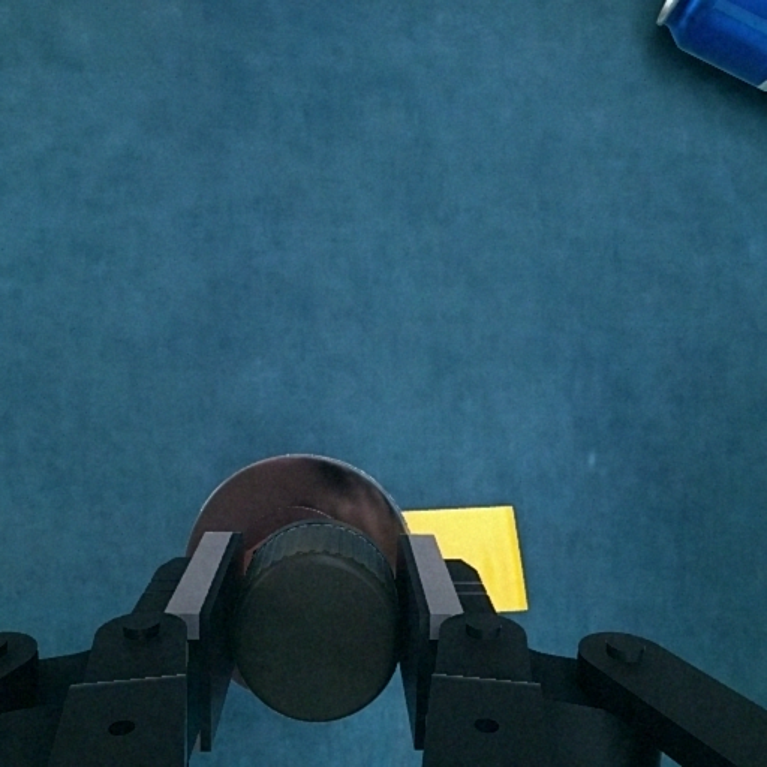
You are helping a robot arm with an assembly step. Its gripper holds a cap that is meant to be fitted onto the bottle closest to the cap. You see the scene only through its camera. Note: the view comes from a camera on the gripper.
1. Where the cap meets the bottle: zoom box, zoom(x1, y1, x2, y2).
zoom(140, 420, 430, 710)
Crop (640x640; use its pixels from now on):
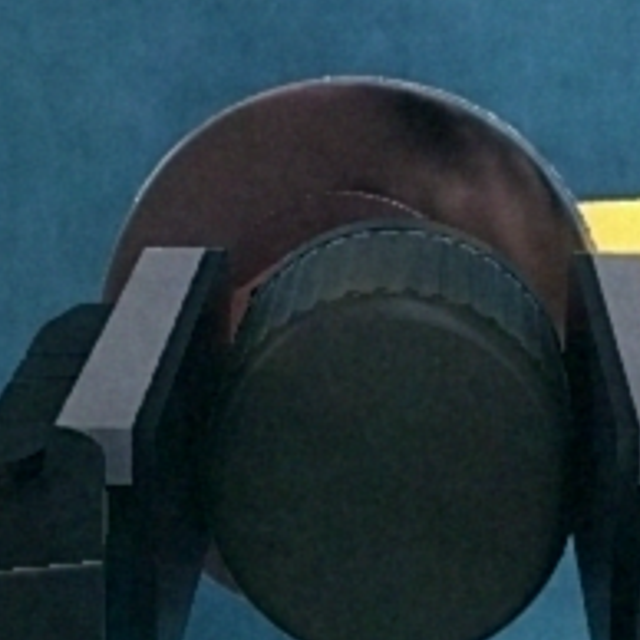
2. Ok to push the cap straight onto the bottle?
Not yet. Swing the cap's tail end 17 degrees toward the top of the picture, pivoting on its leading end. Move the cap 5.3 mm to the left and 2.3 mm toward the top of the picture. Then guide it straight on.
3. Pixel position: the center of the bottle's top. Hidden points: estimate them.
[338, 359]
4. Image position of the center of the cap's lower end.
[398, 390]
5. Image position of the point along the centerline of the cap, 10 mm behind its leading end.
[394, 436]
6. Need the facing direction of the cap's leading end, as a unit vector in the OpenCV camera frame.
[-0.05, -0.11, 0.99]
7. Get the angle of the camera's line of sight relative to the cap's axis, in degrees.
21
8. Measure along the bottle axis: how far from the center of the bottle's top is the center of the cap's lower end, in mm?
Can't tell exactly when looking along the axis: roughly 0 to 10 mm. A side view would help.
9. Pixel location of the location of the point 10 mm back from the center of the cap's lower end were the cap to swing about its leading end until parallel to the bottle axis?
[398, 398]
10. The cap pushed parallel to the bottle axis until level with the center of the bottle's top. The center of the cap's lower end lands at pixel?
[398, 386]
